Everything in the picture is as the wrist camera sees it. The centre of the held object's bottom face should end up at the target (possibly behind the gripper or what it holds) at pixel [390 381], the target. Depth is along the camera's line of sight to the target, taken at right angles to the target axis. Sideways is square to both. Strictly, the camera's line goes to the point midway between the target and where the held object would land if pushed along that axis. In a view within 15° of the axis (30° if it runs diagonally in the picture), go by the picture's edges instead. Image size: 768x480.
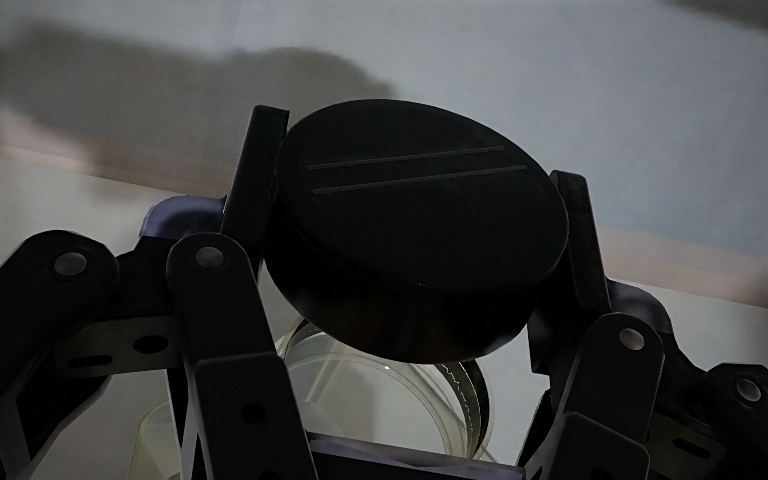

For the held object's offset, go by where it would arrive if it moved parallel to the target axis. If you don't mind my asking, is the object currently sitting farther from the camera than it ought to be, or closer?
farther

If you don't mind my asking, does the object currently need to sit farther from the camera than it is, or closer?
closer

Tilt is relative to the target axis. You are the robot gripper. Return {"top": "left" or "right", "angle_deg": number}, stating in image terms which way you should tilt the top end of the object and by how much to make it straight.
{"top": "right", "angle_deg": 6.9}

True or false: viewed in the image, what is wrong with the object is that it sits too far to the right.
False

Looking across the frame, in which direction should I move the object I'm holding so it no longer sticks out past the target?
To the right.

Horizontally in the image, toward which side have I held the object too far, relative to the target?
The left.

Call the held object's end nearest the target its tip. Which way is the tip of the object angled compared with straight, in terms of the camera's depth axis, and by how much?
Toward the camera, 2.1°

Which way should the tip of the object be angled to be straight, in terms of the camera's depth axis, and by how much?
Away from the camera, 2.1°
